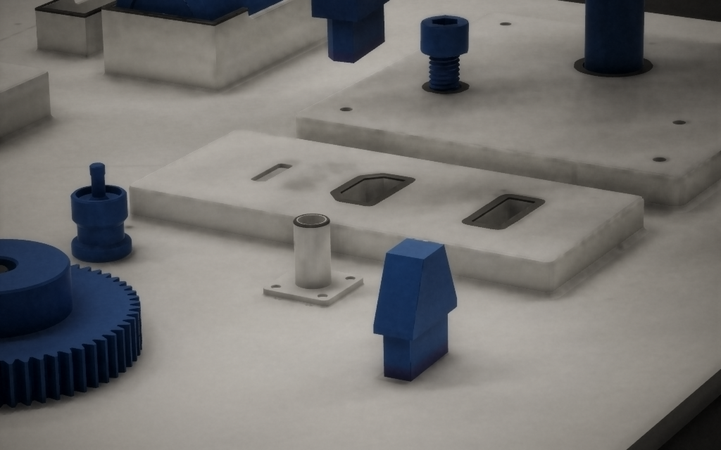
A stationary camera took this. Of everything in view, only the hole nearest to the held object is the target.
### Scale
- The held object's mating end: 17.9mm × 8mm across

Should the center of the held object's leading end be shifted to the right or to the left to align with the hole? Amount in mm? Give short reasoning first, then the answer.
Bottom at (354, 51), hole at (369, 188)
Gap along the axis ≈ 33.8 mm
Pushed straight in, it lands at (357, 184)
Its miss has a component of 11.8 px to the left
Scale that way ≈ 4.11 px/mm
Offset = 11.8 / 4.11 = 2.9 mm
Final answer: Right, 2.9 mm
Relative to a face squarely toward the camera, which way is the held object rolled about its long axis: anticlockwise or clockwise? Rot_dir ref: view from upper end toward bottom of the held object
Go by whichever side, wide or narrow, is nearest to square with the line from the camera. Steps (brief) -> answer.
Across its bottom, its midline runs from (339, 49) to (369, 52)
Square to the camera, that would run from (338, 51) to (371, 50)
So it's rolled about 25° clockwise
Final answer: Clockwise
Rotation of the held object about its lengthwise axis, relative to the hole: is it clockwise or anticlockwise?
Anticlockwise
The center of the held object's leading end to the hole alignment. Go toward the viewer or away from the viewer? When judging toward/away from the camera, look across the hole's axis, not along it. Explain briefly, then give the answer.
Bottom at (354, 51), hole at (369, 188)
Gap along the axis ≈ 33.8 mm
Pushed straight in, it lands at (357, 184)
Its miss has a component of 4.5 px away from the viewer
Scale that way ≈ 1.36 px/mm
Offset = 4.5 / 1.36 = 3.3 mm
Final answer: Toward
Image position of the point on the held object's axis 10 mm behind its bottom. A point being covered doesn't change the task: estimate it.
(353, 11)
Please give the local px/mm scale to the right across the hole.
4.1
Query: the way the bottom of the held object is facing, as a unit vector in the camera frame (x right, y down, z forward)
[0.02, 0.93, 0.37]
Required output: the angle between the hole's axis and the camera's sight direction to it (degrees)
71°
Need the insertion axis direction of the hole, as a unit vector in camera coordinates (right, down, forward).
[0.02, 0.94, 0.34]
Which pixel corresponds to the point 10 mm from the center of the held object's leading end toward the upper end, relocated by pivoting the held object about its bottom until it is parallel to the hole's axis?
(353, 11)
